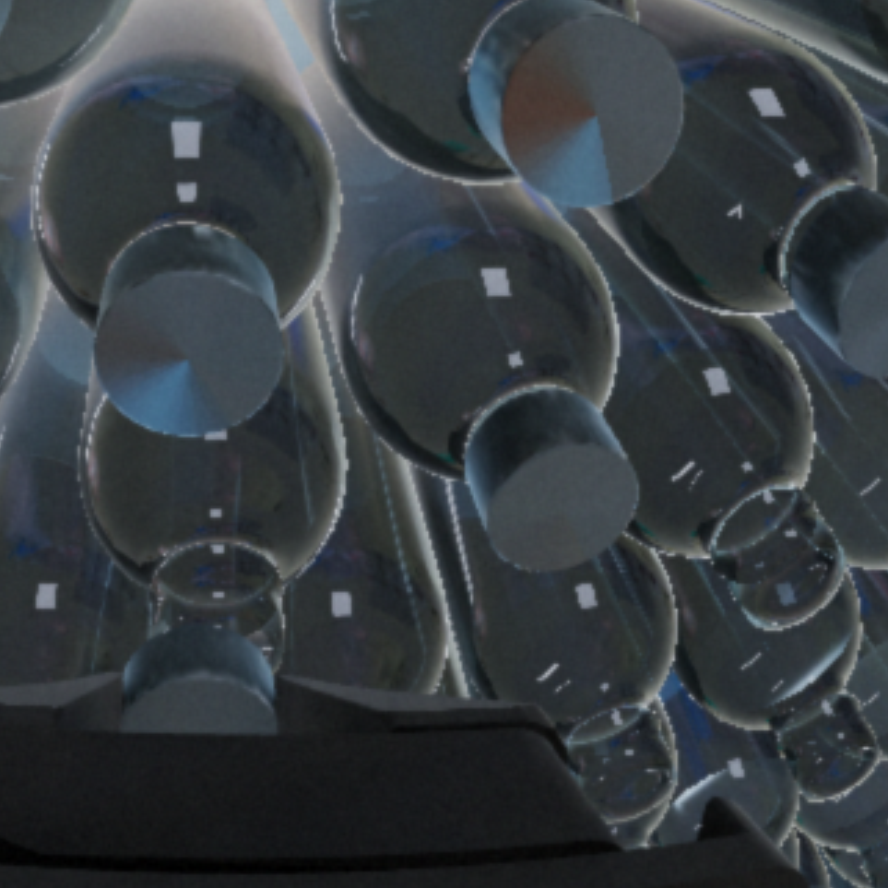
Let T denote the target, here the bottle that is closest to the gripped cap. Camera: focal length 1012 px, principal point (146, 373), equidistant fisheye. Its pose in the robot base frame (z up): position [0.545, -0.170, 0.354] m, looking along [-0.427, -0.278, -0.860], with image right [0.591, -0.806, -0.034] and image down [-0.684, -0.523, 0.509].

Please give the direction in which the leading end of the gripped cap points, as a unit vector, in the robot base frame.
[-0.19, -0.13, -0.97]

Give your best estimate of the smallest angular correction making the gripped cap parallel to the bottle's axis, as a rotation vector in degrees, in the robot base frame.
[8, -11, 0]

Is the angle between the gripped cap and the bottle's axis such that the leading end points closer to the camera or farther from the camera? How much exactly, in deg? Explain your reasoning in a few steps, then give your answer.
If it were straight, the gripped cap would be seen about 48° from end-on
It's seen about 35° from end-on
Its tail end leans 48 - 35 = 13° closer to the camera, so its leading end points farther from the camera
So: farther, 13°

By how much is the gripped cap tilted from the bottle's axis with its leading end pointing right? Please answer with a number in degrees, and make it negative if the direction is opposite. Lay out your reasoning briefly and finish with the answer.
Leading end at (197, 688)
10 mm back along its center line: (198, 720)
If it were straight, that would be at (197, 729)
The difference has a component of 1.0 px right
At about 5.65 px/mm, that's 1.0 / 5.65 = 0.2 mm
Its tail end leans asin(0.2 / 10) = 1° that way, so its leading end points left
So: -1

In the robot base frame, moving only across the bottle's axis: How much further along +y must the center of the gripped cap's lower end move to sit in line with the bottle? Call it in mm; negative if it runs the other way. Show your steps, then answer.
Move right ≈ 3.9 mm, along [0.63, -0.78, 0.00]
Move farther from the camera ≈ -4.0 mm, along [-0.78, -0.63, 0.00]
y: 3.9 × -0.78 + -4.0 × -0.63 = -0.5 mm
So: -0.5

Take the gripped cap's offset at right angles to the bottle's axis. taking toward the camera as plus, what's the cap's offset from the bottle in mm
-4.0 mm
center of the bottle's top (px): (218, 654)
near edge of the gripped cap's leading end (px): (195, 624)
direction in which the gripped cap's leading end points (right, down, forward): [0.03, -0.29, 0.96]
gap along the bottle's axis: 4.9 mm
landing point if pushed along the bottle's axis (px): (197, 669)
